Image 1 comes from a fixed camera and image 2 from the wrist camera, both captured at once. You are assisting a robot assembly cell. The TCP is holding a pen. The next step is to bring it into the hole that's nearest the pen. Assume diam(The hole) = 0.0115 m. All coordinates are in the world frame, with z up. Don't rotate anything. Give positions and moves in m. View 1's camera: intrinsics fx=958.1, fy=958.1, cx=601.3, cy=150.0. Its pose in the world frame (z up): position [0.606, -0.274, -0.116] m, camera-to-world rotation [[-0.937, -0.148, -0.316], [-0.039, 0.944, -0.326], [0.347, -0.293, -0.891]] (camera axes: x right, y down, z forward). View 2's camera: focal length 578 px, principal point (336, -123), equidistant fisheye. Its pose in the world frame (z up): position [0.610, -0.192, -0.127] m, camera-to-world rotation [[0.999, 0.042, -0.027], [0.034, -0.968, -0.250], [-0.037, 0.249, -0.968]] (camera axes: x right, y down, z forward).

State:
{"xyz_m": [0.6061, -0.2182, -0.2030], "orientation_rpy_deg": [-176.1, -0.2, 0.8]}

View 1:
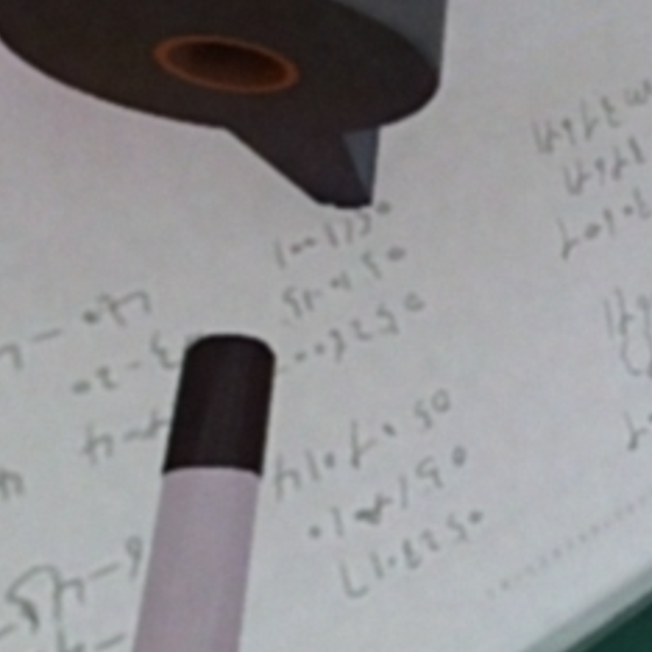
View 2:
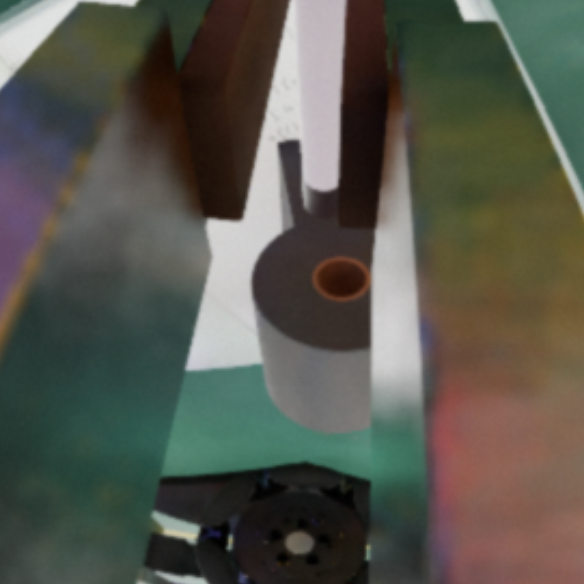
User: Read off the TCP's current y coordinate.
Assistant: -0.2182
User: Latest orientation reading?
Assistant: [-176.1, -0.2, 0.8]
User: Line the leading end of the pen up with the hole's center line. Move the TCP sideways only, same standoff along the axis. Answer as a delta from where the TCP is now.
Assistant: [0.0043, 0.0001, -0.0005]
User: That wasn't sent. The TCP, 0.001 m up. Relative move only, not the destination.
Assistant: [0.0000, 0.0000, 0.0010]
